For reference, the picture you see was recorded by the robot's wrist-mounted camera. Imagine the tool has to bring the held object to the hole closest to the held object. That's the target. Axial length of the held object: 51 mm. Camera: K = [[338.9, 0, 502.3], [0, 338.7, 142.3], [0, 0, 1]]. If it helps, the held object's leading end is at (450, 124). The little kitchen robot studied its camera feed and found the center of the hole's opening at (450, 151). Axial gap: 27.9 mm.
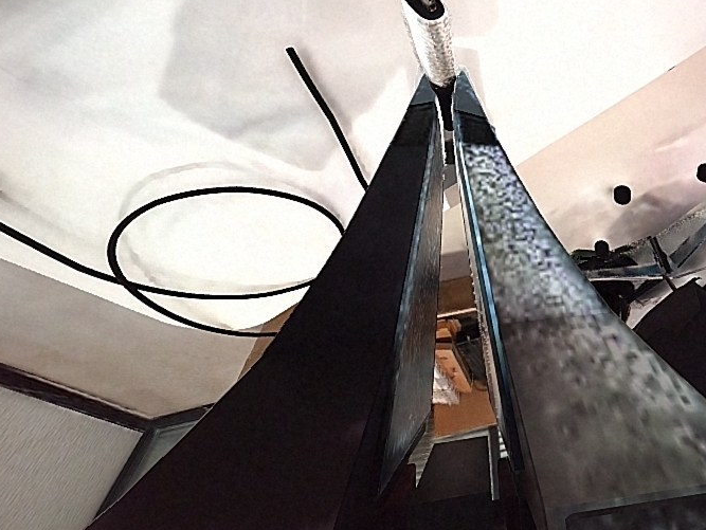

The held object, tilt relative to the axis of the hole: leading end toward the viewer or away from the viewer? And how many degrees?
1° toward

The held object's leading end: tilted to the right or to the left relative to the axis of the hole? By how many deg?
0°

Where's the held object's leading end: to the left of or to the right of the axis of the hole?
right

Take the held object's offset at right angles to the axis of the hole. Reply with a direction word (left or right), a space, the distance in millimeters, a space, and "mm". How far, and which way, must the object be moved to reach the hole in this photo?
left 2 mm

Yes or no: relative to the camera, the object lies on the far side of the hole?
No

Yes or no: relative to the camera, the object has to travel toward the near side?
No
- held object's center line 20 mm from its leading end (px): (441, 83)
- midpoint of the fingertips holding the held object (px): (443, 88)
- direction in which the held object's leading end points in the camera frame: [-0.03, 0.43, 0.90]
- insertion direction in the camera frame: [-0.04, 0.43, 0.90]
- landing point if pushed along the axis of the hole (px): (458, 161)
